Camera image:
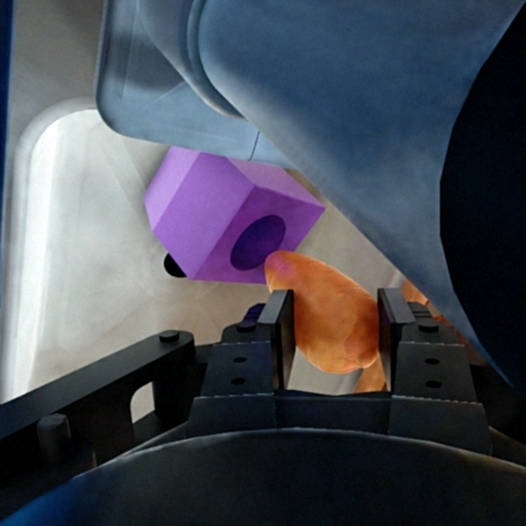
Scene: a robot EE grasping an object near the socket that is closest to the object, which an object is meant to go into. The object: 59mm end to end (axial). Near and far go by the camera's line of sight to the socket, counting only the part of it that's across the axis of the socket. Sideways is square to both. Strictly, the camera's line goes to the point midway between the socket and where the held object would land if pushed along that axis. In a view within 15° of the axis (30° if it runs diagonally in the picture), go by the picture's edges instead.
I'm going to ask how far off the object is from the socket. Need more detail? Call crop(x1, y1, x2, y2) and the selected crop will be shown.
crop(140, 180, 410, 450)
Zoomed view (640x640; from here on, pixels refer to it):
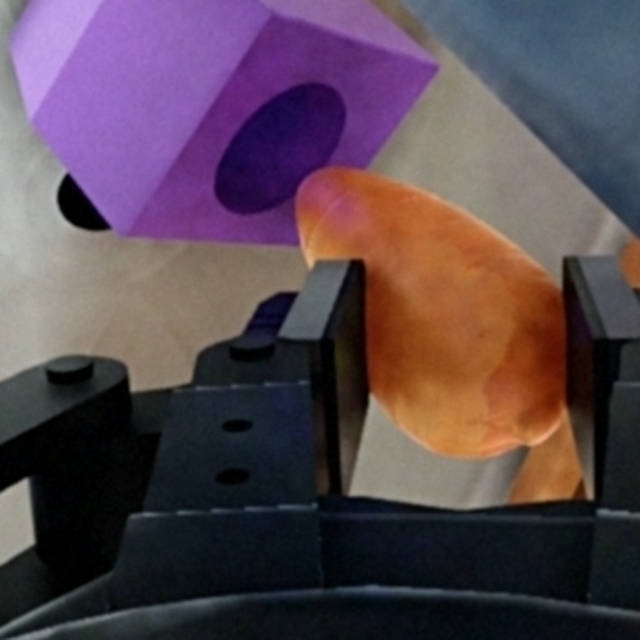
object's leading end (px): [314, 180]
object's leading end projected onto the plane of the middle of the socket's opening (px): [308, 173]
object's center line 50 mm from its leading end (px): [506, 383]
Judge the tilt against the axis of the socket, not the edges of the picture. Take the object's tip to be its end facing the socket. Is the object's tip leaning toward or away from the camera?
It's leaning away from the camera.
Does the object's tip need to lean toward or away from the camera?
It needs to lean toward the camera.
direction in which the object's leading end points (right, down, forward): [-0.53, -0.59, 0.61]
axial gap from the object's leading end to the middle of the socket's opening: 0.0017 m
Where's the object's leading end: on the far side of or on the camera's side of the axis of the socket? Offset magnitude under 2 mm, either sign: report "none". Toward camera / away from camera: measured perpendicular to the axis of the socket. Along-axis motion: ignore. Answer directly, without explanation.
far side
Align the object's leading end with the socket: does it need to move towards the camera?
yes
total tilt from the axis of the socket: 8°
